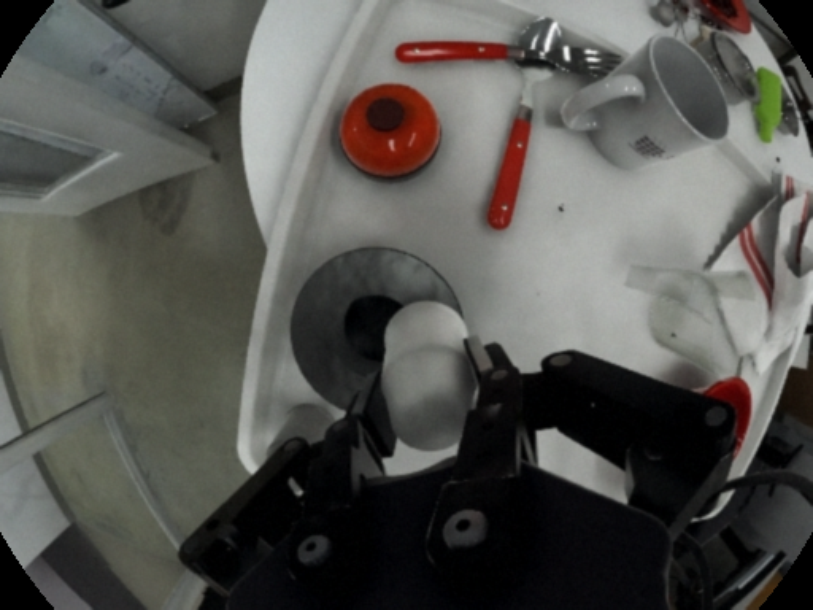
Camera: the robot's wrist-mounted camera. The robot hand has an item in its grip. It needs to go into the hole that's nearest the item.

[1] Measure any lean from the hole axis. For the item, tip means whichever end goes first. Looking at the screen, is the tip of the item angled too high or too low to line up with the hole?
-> Too high

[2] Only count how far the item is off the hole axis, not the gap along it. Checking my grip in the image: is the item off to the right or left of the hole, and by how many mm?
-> Right, 27.3 mm

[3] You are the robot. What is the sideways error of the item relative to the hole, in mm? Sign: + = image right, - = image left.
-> +27.3 mm
